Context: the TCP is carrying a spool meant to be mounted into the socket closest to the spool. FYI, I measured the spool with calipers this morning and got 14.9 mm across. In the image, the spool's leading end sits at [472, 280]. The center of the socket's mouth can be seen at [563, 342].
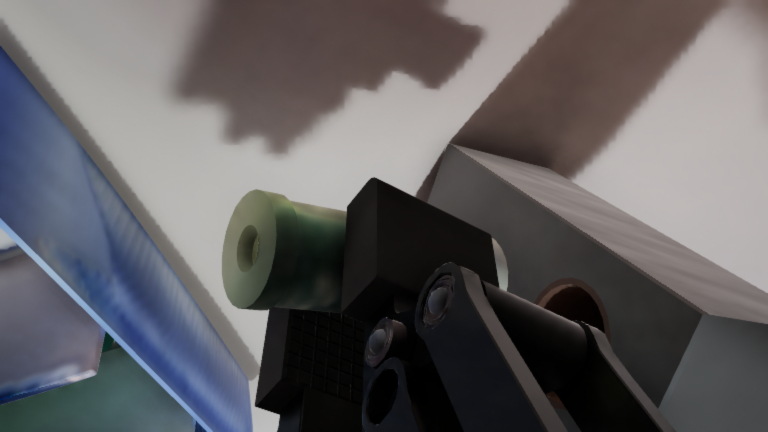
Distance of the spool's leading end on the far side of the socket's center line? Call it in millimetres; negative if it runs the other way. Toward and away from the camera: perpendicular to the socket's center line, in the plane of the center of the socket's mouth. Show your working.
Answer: Leading end at [472, 280], socket at [563, 342]
Gap along the axis ≈ 11.7 mm
Pushed straight in, it lands at [533, 290]
Its miss has a component of 35.9 px away from the camera
Scale that way ≈ 4.13 px/mm
Offset = 35.9 / 4.13 = 8.7 mm
Answer: 8.7

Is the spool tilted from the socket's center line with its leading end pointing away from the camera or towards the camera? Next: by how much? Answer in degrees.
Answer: away, 10°

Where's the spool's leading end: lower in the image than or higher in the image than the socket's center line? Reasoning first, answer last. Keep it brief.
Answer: Leading end at [472, 280], socket at [563, 342]
Gap along the axis ≈ 11.7 mm
Pushed straight in, it lands at [533, 290]
Its miss has a component of 47.3 px up in the image
Scale that way ≈ 6.45 px/mm
Offset = 47.3 / 6.45 = 7.3 mm
Answer: higher

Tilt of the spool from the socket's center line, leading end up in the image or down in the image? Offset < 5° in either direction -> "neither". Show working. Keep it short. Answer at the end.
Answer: Leading end at [472, 280]
30 mm back along its center line: [305, 256]
If it were straight, that would be at [290, 251]
The difference has a component of 4.5 px down in the image
At about 7.46 px/mm, that's 4.5 / 7.46 = 0.6 mm
Its tail end leans asin(0.6 / 30) = 1° that way, so its leading end points up in the image
Answer: neither

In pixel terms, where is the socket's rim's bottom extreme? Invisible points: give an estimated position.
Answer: [556, 401]

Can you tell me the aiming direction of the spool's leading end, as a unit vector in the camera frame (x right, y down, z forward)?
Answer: [0.80, 0.15, 0.58]
